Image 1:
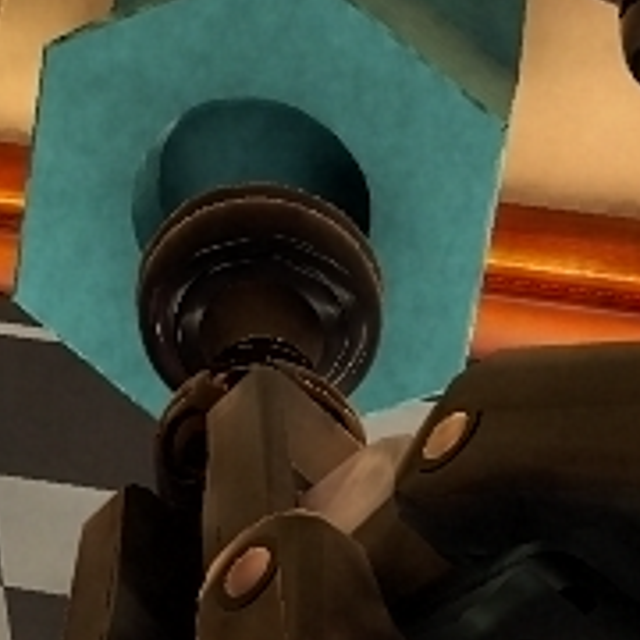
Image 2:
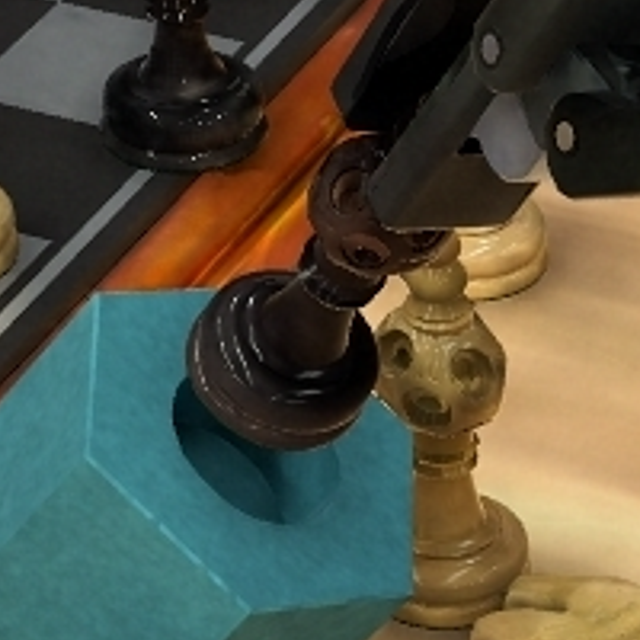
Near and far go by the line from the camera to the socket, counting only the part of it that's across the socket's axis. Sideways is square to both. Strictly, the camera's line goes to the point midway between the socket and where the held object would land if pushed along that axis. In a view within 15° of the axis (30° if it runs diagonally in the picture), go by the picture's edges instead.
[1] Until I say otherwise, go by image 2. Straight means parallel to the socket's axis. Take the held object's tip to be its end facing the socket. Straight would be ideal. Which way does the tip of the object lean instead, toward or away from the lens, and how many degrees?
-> Away from the lens, 10°
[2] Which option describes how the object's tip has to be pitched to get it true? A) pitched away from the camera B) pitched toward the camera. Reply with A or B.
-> B
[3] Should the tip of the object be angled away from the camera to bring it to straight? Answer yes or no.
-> no
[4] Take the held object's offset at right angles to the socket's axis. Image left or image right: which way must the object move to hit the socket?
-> Image right
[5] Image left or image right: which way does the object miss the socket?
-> Image left
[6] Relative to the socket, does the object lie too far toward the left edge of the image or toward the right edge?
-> It lies too far toward the left edge.
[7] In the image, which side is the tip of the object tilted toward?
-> Right
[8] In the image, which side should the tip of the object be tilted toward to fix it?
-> Left
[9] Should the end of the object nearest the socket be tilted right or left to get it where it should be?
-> left
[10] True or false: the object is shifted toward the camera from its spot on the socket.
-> True
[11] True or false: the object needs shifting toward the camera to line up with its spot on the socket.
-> False
